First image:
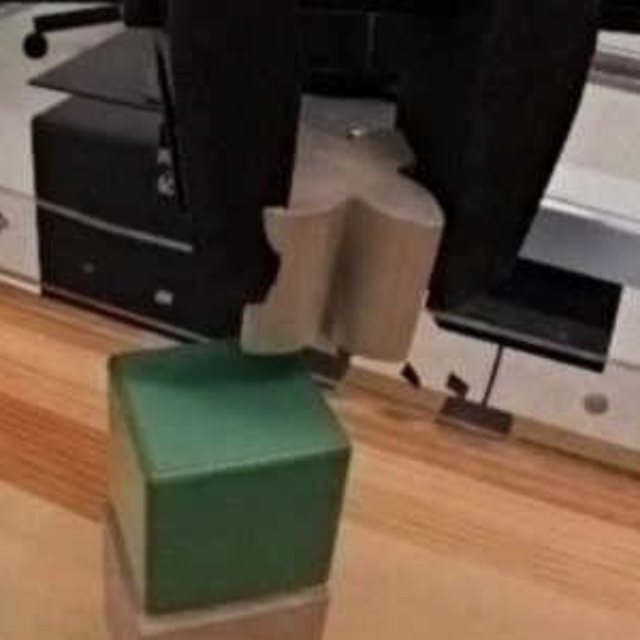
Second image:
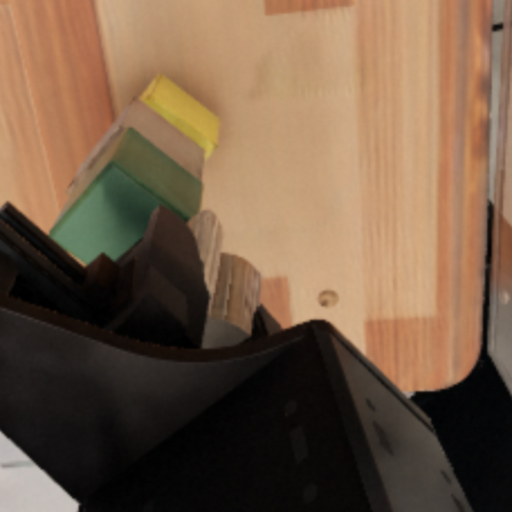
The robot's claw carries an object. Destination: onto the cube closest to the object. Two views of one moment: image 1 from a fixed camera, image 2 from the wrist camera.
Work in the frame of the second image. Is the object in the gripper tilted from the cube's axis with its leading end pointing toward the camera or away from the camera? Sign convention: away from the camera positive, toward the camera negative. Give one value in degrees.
-7.2

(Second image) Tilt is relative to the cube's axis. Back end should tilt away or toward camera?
toward

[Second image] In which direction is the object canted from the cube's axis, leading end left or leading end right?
right

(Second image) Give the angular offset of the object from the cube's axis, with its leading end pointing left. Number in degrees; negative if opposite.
-2.6

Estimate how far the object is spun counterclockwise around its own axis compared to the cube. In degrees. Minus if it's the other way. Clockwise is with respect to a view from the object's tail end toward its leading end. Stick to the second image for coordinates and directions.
-16.4

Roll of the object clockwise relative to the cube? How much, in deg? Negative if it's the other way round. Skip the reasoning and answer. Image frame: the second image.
16.4

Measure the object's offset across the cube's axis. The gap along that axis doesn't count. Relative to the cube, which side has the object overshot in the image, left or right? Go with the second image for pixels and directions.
Right

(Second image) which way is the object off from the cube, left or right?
right

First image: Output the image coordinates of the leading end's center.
(321, 305)

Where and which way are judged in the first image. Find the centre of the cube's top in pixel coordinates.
(224, 396)

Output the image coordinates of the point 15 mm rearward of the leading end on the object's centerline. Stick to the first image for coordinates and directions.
(337, 223)

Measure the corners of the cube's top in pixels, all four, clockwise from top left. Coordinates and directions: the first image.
(104, 351), (286, 327), (357, 445), (147, 480)

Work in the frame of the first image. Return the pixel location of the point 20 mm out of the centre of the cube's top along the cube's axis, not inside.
(231, 274)

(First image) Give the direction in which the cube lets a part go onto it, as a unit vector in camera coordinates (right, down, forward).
[0.03, 0.88, 0.48]

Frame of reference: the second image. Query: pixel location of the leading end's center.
(196, 261)

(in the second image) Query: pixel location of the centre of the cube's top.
(122, 233)

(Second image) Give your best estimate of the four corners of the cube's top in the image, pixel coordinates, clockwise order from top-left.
(111, 159), (201, 228), (132, 300), (44, 238)

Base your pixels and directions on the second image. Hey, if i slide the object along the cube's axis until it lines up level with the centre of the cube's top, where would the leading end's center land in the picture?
(198, 248)

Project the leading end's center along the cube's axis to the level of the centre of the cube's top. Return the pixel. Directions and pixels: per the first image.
(317, 342)

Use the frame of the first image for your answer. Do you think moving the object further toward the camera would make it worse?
No

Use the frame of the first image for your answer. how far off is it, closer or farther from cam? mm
farther, 15.3 mm
